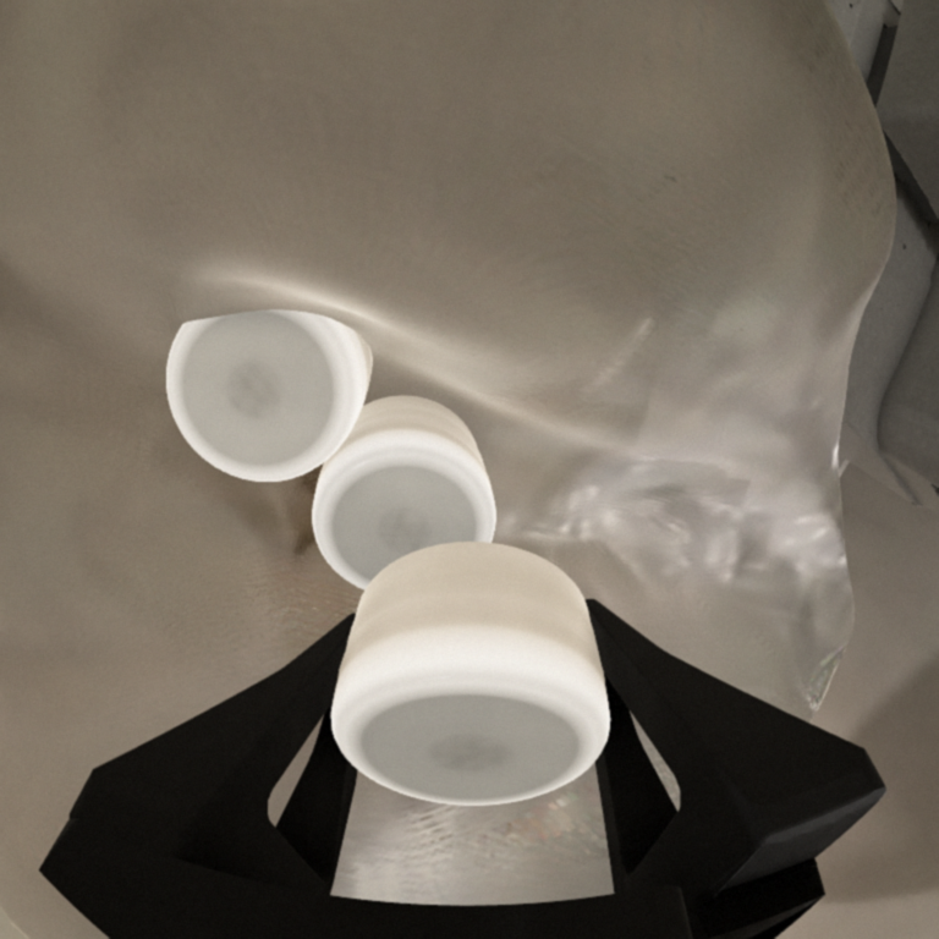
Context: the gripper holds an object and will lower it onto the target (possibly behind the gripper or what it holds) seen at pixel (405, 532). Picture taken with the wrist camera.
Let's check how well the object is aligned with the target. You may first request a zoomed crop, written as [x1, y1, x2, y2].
[160, 350, 640, 830]
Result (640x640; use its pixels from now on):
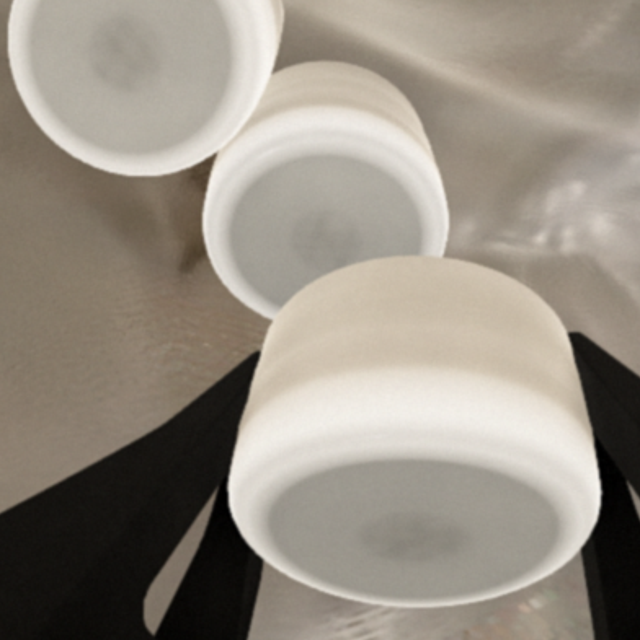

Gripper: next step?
Swing the object's back end 9° to the right, pivoting on its leading end. Move the object 13.1 mm to the left and 8.8 mm nearer to the camera. Then slide it straight on.

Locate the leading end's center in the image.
(417, 382)

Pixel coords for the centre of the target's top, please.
(328, 243)

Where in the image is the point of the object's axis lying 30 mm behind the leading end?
(413, 531)

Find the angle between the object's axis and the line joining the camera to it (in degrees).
46°

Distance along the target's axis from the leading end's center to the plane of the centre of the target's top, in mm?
33.7 mm

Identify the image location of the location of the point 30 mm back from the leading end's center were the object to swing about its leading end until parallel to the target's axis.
(448, 529)

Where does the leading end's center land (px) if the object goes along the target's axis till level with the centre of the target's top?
(394, 270)
